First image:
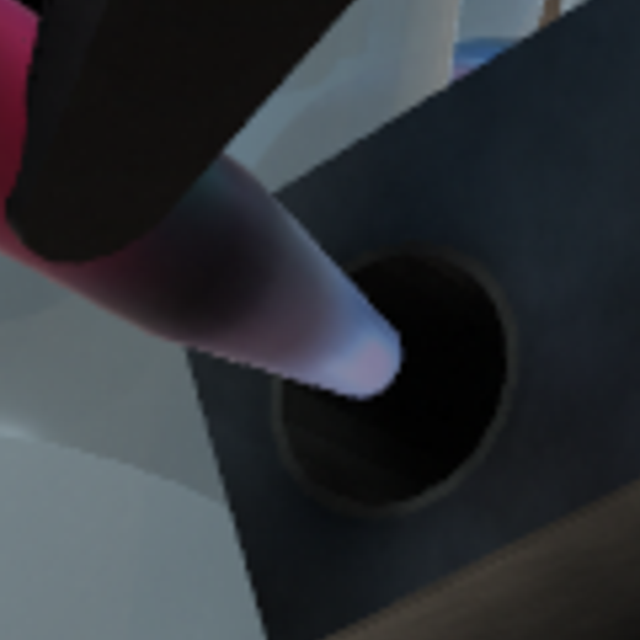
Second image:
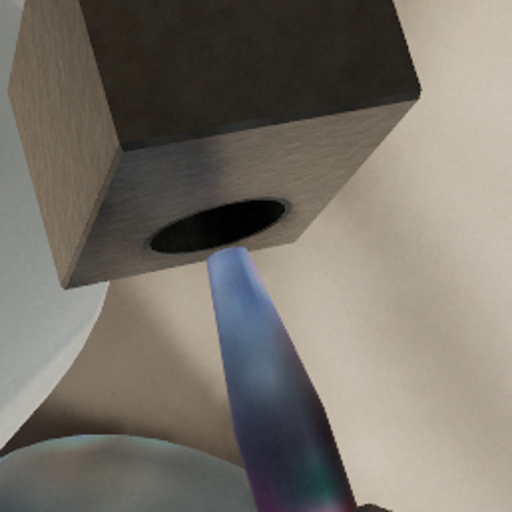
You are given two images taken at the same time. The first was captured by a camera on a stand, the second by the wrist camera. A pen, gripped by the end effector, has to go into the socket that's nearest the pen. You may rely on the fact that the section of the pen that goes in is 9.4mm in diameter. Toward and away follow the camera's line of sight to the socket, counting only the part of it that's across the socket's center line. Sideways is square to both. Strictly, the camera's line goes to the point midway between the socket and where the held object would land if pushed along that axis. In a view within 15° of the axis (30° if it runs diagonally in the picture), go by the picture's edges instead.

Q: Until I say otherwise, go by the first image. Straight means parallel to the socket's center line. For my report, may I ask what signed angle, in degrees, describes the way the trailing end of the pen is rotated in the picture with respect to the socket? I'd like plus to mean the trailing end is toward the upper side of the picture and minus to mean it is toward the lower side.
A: +2°

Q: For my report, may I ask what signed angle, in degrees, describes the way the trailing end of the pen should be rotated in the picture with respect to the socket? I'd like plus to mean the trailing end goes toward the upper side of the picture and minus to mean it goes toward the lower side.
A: -2°

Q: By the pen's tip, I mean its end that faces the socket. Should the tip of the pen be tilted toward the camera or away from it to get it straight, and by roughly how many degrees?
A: Toward the camera, 2°

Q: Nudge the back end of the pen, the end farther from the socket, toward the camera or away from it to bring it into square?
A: Away from it
